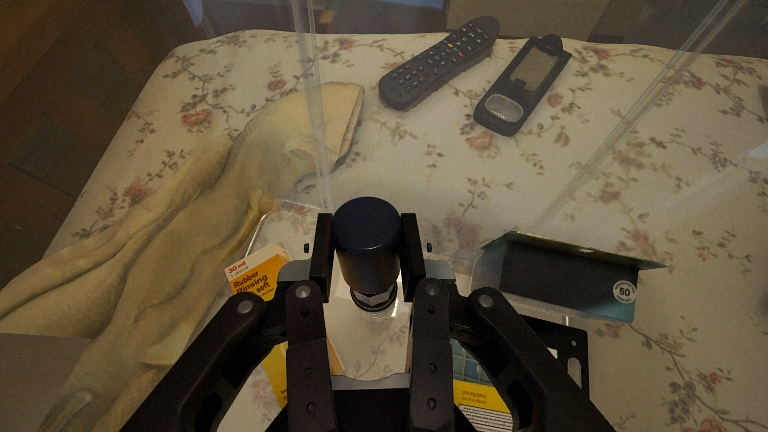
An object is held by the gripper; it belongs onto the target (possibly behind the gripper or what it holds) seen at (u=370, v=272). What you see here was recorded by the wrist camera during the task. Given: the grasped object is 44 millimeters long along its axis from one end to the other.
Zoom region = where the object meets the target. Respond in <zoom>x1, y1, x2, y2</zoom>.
<zoom>320, 190, 440, 310</zoom>
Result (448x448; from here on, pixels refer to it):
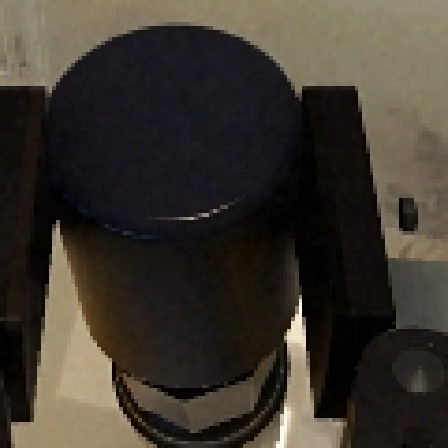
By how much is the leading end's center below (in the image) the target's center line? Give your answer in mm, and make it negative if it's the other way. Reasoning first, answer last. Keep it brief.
Leading end at [190, 284], target at [190, 309]
Gap along the axis ≈ 4.2 mm
Pushed straight on, it lands at [191, 291]
Its miss has a component of 18.3 px up in the image
Scale that way ≈ 6.18 px/mm
Offset = 18.3 / 6.18 = 3.0 mm
Answer: -3.0
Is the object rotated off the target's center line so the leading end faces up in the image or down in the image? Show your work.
Leading end at [190, 284]
30 mm back along its center line: [177, 178]
If it were straight, that would be at [179, 224]
The difference has a component of 48.7 px up in the image
At about 7.07 px/mm, that's 48.7 / 7.07 = 6.9 mm
Its upper end leans asin(6.9 / 30) = 13° that way, so its leading end points down in the image
Answer: down
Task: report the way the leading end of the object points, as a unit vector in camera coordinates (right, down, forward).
[0.03, 0.61, 0.79]
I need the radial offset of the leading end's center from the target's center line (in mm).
3.0 mm
